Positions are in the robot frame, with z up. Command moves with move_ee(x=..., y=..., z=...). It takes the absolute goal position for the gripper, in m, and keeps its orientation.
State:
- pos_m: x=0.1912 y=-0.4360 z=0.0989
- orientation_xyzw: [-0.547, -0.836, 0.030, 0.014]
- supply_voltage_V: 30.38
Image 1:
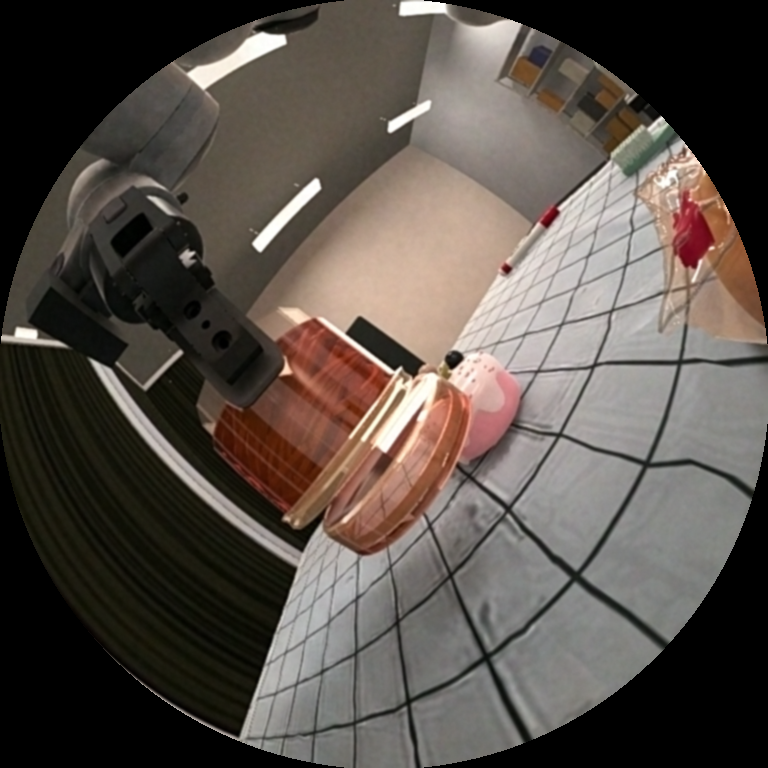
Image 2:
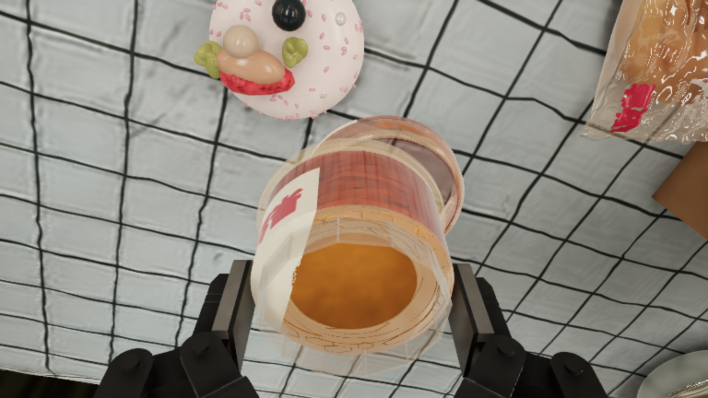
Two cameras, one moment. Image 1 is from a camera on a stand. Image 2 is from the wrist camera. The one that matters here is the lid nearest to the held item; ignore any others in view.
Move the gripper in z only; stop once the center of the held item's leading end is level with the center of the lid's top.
move_ee(x=0.1912, y=-0.4360, z=0.0945)
